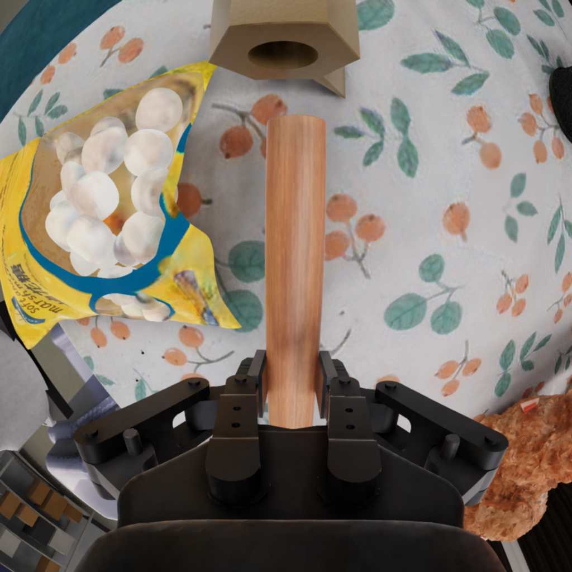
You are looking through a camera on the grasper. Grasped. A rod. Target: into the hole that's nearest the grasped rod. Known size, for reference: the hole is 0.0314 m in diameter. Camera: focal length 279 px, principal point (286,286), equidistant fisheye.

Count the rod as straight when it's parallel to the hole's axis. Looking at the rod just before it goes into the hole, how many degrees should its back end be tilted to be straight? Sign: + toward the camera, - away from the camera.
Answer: -1.9°
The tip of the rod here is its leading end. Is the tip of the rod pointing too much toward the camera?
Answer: No
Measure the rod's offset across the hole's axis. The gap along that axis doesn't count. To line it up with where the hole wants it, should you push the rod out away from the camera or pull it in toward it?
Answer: Pull in
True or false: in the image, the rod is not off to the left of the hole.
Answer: True
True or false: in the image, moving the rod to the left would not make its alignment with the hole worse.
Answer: True
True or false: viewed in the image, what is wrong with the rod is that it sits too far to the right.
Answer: True
